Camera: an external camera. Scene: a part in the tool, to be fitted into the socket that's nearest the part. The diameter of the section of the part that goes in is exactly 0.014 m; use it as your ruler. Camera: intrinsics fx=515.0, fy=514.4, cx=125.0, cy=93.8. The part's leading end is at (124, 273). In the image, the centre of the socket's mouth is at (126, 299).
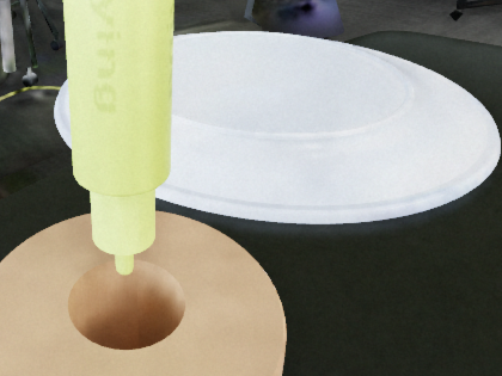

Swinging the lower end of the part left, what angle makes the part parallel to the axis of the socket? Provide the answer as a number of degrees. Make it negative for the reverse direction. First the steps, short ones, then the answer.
Lower end at (124, 273)
30 mm back along its center line: (120, 94)
If it were straight, that would be at (119, 97)
The difference has a component of 1.1 px right
At about 7.47 px/mm, that's 1.1 / 7.47 = 0.1 mm
Its rear end leans asin(0.1 / 30) = 0° that way
So: 0
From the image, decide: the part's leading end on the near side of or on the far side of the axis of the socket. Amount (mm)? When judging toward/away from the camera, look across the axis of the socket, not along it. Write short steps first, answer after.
Lower end at (124, 273), socket at (126, 299)
Gap along the axis ≈ 1.6 mm
Pushed straight in, it lands at (125, 281)
Its miss has a component of 18.9 px to the far side
Scale that way ≈ 4.85 px/mm
Offset = 18.9 / 4.85 = 3.9 mm
So: 3.9 mm to the far side
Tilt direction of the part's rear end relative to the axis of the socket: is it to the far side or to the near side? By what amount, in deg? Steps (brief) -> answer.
If it were straight, the part would be seen about 47° from end-on
It's seen about 49° from end-on
Its rear end leans 49 - 47 = 2° to the far side, so its lower end points to the near side
So: 2° to the far side
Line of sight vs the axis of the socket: 45°
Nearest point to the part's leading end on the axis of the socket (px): (126, 291)
